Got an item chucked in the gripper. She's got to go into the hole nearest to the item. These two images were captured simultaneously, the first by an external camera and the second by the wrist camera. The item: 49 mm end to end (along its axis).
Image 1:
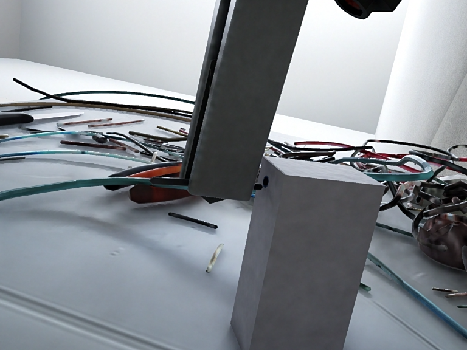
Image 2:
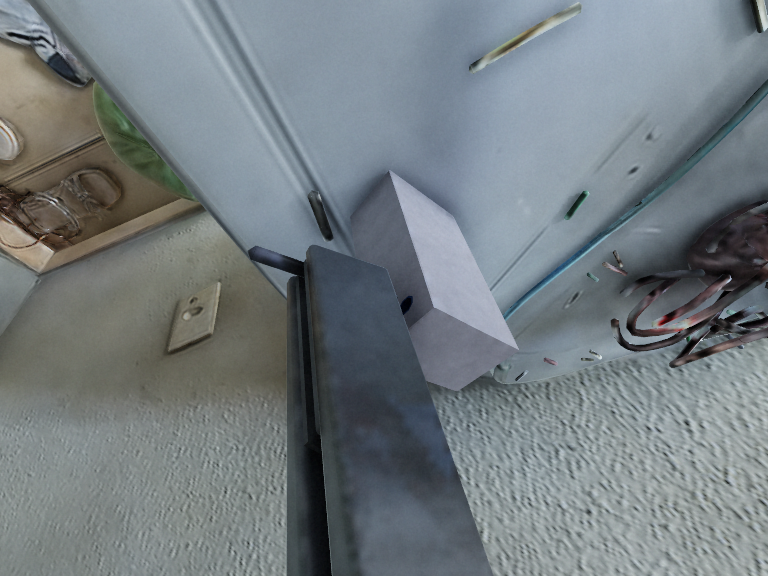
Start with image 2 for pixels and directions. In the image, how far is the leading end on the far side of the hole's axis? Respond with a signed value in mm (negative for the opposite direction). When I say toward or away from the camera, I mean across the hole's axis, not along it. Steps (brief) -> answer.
Image 2: leading end at (398, 302), hole at (405, 305)
Image 1: leading end at (263, 187), hole at (265, 181)
Let g be the gap along the axis, d the offset away from image 2's camera, and s the offset downward in image 2
s ≈ 0.2 mm
In image 2 it looks 2.6 mm out along the axis: 0.81 g + 0.59 d = 2.6
In image 1 it looks 2.4 mm across the axis (down is positive): 0.94 d - 0.35 s = 2.4
Solving: g = 1.3 mm, d = 2.6 mm
Answer: 2.6
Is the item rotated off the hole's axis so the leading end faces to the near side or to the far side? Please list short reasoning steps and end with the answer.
Leading end at (398, 302)
30 mm back along its center line: (312, 273)
If it were straight, that would be at (319, 264)
The difference has a component of 3.0 px to the far side
At about 1.32 px/mm, that's 3.0 / 1.32 = 2.3 mm
Its back end leans asin(2.3 / 30) = 4° that way, so its leading end points to the near side
Answer: near side
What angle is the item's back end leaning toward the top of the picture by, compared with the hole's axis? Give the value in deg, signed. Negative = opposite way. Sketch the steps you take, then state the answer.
Leading end at (398, 302)
30 mm back along its center line: (312, 273)
If it were straight, that would be at (319, 264)
The difference has a component of 10.5 px toward the bottom of the picture
At about 3.53 px/mm, that's 10.5 / 3.53 = 3.0 mm
Its back end leans asin(3.0 / 30) = 6° that way, so its leading end points toward the top of the picture
Answer: -6
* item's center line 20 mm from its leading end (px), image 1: (218, 184)
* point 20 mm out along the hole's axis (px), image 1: (220, 176)
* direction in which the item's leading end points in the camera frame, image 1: [0.92, 0.06, 0.39]
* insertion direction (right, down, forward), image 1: [0.96, 0.10, 0.27]
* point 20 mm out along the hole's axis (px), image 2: (355, 281)
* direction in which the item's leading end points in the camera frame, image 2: [0.83, 0.30, 0.47]
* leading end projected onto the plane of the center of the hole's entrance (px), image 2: (401, 304)
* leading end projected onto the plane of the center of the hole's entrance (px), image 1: (265, 187)
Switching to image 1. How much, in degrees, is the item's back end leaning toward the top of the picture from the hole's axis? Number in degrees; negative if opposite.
-2
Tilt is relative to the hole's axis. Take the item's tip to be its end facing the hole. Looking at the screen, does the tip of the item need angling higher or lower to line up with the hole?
Lower
